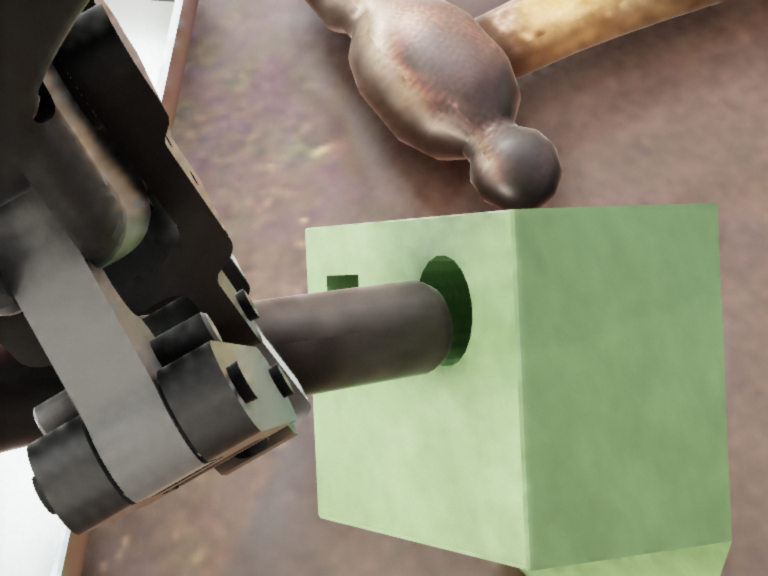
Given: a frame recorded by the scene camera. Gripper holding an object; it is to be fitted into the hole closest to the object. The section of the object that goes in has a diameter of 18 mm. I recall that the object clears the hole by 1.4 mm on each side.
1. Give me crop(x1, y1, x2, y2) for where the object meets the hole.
crop(160, 190, 490, 520)
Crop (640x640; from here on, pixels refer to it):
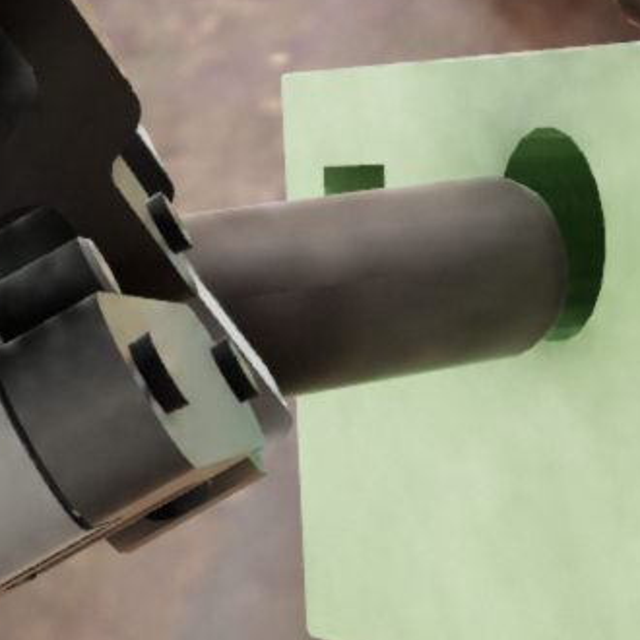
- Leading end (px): (526, 261)
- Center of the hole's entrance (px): (549, 234)
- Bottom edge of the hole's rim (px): (556, 343)
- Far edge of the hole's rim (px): (497, 238)
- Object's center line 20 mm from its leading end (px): (348, 289)
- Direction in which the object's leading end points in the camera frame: [0.86, -0.12, 0.50]
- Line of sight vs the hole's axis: 60°

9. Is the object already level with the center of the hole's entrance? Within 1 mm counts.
Yes
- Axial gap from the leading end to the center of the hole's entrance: 0.9 mm
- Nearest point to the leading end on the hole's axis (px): (541, 235)
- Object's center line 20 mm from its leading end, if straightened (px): (343, 273)
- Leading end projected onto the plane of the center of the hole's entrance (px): (534, 260)

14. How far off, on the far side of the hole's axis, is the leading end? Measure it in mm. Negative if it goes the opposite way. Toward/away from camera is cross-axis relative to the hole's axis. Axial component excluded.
+3.4

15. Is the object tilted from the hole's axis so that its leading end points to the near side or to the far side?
Far side

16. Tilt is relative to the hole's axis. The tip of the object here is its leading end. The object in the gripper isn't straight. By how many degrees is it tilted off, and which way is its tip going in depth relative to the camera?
2°, tip away from the camera

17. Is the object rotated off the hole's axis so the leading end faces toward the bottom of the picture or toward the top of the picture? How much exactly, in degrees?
4° up

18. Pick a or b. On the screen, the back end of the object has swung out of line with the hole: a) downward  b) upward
a
